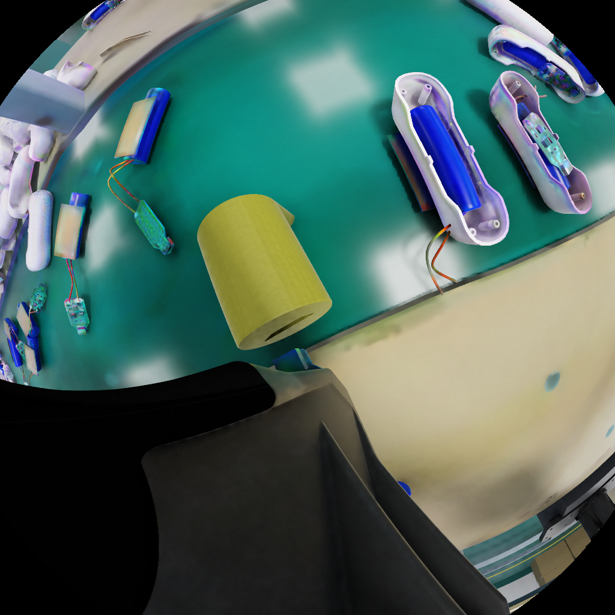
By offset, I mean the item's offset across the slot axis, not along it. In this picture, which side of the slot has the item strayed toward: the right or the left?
It has strayed toward the left.
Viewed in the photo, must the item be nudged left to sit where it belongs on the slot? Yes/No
No
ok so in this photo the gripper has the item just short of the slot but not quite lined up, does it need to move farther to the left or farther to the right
farther to the right
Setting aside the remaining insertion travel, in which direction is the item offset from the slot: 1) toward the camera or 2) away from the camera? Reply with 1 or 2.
1
